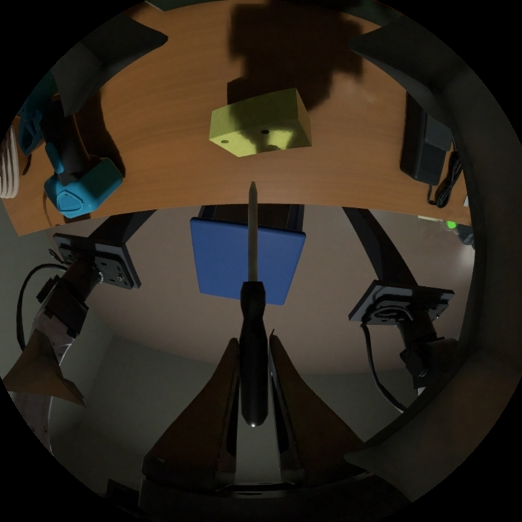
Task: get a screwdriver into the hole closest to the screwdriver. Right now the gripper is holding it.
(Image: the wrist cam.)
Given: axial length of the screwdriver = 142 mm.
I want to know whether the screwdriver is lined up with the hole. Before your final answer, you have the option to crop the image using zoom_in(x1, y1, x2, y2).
zoom_in(170, 120, 310, 260)
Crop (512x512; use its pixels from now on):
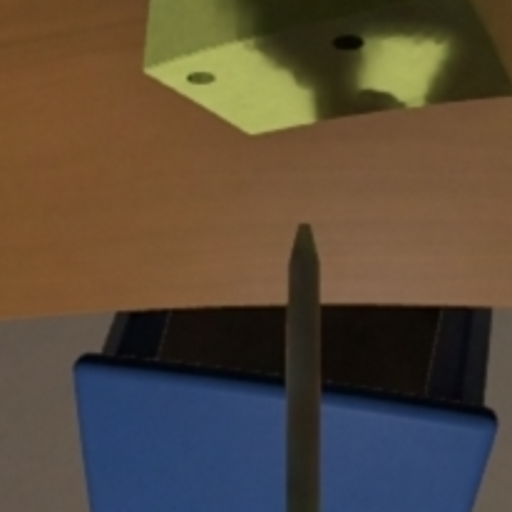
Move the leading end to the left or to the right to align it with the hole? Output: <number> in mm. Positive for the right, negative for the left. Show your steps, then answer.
Leading end at (304, 225), hole at (348, 43)
Gap along the axis ≈ 33.5 mm
Pushed straight in, it lands at (307, 43)
Its miss has a component of 40.2 px to the left
Scale that way ≈ 6.02 px/mm
Offset = 40.2 / 6.02 = 6.7 mm
=> 6.7
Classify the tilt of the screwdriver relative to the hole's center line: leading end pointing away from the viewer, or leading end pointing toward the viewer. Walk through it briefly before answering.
If it were straight, the screwdriver would be seen about 75° from end-on
It's seen about 61° from end-on
Its tail end leans 75 - 61 = 14° toward the viewer, so its leading end points away from the viewer
=> away
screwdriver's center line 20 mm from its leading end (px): (303, 343)
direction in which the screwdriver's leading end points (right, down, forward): [-0.01, -0.99, 0.11]
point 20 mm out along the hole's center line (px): (347, 147)
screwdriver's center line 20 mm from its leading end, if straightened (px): (302, 350)
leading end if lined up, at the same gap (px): (347, 225)
